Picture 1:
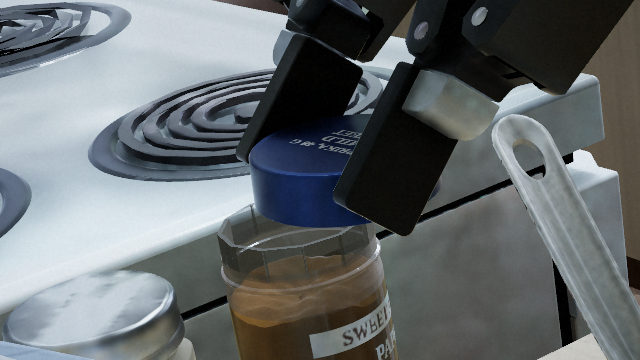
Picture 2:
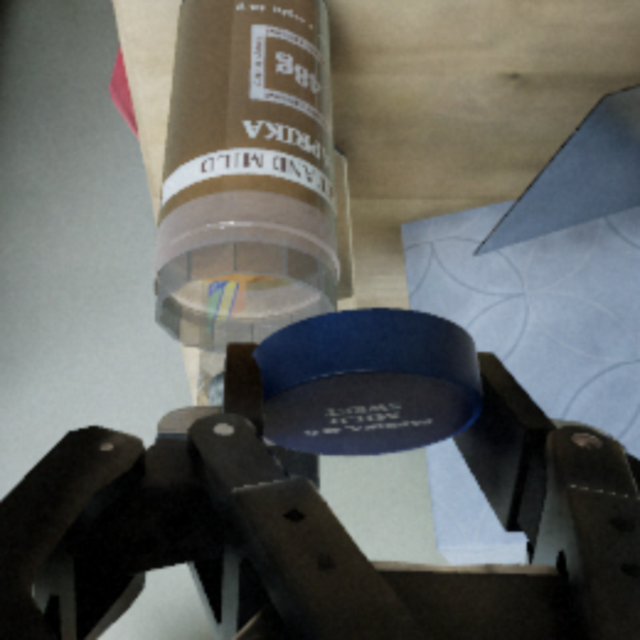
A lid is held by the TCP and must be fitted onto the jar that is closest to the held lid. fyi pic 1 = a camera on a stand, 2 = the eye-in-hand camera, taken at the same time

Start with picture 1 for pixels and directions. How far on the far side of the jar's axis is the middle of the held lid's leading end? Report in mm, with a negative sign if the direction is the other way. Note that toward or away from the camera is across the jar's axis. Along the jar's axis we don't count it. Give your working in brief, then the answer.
Picture 1: leading end at [347, 191], jar at [293, 218]
Picture 2: leading end at [360, 362], jar at [244, 318]
Let g be the gap along the axis, d the offset away from picture 1's camera, and s the offset to the right in picture 1
s ≈ 15.5 mm
In picture 1 it looks 4.4 mm out along the axis: 0.93 g + 0.36 d - 0.01 s = 4.4
In picture 2 it looks 25.3 mm across the axis (right is positive): -0.88 d + 0.47 s = 25.3
Solving: g = 12.8 mm, d = -20.5 mm
Final answer: -20.5
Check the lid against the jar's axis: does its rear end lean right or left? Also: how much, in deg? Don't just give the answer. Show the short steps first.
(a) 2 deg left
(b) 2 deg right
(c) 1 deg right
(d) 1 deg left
Leading end at [347, 191]
10 mm back along its center line: [343, 154]
If it were straight, that would be at [341, 155]
The difference has a component of 1.5 px right
At about 3.92 px/mm, that's 1.5 / 3.92 = 0.4 mm
Its rear end leans asin(0.4 / 10) = 2° that way, so its leading end points left
Final answer: b
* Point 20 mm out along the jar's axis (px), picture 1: [280, 150]
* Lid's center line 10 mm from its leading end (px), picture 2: [364, 405]
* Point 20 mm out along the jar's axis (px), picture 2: [243, 399]
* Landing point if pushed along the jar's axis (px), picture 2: [356, 311]
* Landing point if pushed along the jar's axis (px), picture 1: [355, 236]
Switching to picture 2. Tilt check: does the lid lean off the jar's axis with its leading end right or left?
Left
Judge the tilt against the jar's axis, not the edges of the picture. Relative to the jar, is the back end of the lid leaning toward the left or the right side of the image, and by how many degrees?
Toward the right side, 2 degrees
